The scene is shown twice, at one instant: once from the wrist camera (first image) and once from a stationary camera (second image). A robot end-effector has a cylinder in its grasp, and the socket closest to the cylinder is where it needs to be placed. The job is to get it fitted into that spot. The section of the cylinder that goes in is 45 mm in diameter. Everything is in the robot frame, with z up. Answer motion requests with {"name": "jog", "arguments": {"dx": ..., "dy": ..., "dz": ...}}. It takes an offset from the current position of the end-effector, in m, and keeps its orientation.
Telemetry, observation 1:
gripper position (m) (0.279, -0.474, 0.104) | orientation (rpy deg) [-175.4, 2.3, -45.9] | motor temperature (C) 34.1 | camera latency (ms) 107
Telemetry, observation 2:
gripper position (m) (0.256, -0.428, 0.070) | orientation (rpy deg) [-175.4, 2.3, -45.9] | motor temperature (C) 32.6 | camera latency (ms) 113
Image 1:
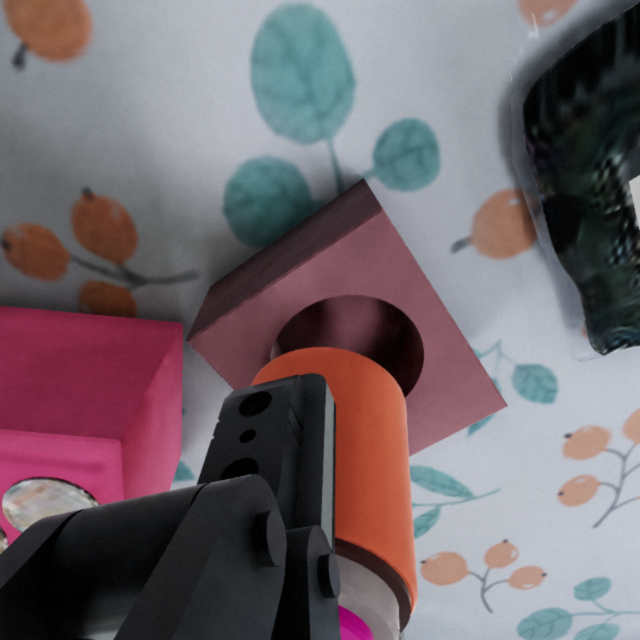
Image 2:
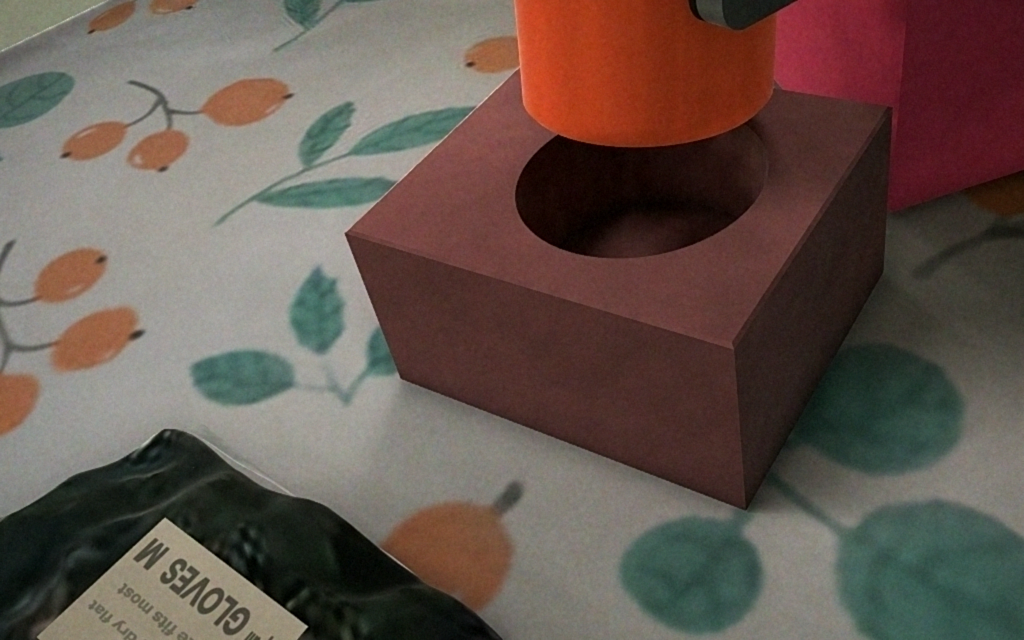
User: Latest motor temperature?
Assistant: 32.6 C
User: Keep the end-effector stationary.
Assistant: {"name": "jog", "arguments": {"dx": 0.000, "dy": 0.000, "dz": 0.000}}
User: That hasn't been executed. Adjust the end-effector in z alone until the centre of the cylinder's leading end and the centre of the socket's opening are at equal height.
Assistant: {"name": "jog", "arguments": {"dx": 0.000, "dy": 0.000, "dz": -0.010}}
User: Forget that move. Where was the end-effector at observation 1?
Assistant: (0.279, -0.474, 0.104)
